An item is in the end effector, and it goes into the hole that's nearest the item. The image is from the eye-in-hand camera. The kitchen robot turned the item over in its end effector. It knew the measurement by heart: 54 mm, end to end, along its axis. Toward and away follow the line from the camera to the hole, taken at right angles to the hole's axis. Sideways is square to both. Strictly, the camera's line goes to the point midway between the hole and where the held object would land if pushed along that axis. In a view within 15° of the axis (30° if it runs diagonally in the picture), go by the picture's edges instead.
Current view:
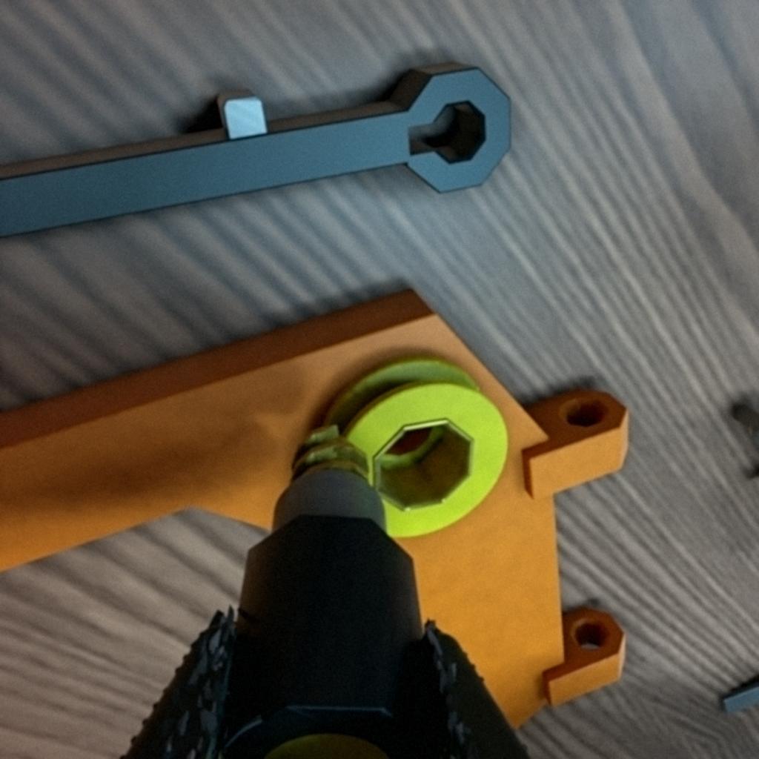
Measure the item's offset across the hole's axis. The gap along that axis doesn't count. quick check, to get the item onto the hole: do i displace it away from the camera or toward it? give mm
away from the camera, 16.3 mm
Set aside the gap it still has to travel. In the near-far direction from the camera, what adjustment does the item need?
Move it farther from the camera.
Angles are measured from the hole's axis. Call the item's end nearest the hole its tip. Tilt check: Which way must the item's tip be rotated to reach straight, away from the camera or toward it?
The tip must be rotated 6° toward the camera.
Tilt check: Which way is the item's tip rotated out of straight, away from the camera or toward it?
The tip is rotated 6° away from the camera.
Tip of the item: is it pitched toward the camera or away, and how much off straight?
Away, 6°
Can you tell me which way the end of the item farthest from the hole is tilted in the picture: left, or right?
Left
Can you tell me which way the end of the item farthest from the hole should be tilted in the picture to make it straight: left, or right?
Right
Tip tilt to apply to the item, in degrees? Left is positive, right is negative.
+12°
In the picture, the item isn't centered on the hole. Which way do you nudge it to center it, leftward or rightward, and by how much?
Rightward, 13.4 mm
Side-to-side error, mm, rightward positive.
-13.4 mm
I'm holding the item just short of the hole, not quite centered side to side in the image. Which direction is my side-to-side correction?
Rightward.
